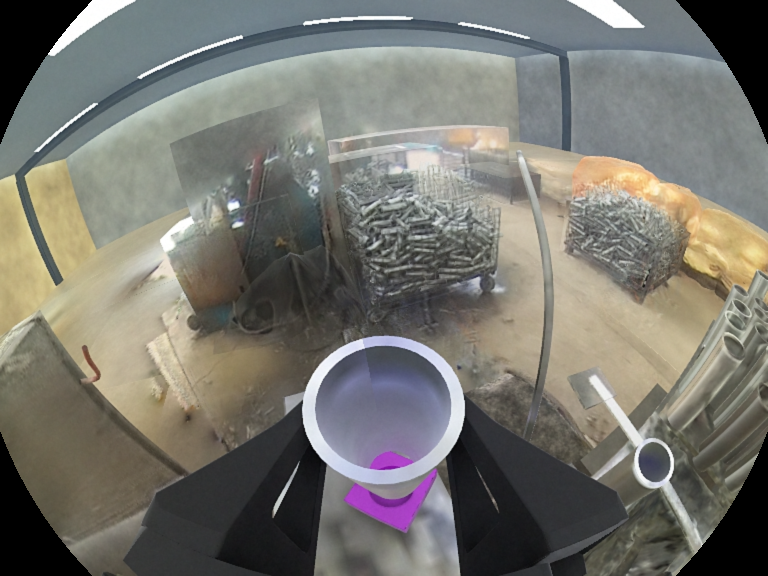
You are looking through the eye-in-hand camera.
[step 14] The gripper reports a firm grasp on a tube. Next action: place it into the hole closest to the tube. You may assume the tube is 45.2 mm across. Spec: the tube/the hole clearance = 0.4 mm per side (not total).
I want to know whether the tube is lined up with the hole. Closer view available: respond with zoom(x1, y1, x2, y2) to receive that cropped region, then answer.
zoom(270, 316, 530, 576)
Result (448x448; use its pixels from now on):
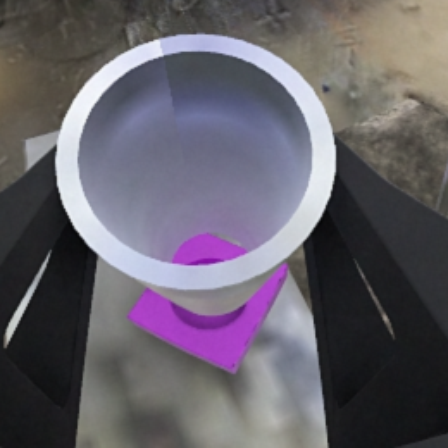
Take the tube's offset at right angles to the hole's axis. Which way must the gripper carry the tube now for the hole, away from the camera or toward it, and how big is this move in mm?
Away from the camera, 7.9 mm.
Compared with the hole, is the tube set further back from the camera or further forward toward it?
Further forward
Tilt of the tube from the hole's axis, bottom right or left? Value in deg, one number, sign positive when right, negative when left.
-1
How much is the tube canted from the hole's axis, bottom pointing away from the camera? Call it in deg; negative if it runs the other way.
13
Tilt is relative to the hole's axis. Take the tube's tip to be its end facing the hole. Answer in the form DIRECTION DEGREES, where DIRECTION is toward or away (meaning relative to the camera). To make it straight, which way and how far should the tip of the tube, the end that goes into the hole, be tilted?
toward 13
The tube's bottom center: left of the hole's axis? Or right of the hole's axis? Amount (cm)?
0.56 cm right
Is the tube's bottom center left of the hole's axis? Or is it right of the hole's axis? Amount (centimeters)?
0.56 cm right
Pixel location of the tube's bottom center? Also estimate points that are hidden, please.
[211, 270]
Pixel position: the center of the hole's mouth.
[208, 293]
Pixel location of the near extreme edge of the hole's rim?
[221, 327]
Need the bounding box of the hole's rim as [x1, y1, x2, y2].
[168, 258, 248, 329]
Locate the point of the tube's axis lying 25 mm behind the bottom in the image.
[210, 263]
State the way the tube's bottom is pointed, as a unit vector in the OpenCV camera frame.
[0.04, 0.70, 0.72]
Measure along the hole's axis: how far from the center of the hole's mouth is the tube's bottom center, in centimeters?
Can't tell exactly from this far: roughly 4.90 to 8.10 cm. A closer look would help.
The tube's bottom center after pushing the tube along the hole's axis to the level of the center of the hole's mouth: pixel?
[222, 301]
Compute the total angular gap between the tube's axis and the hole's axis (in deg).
13
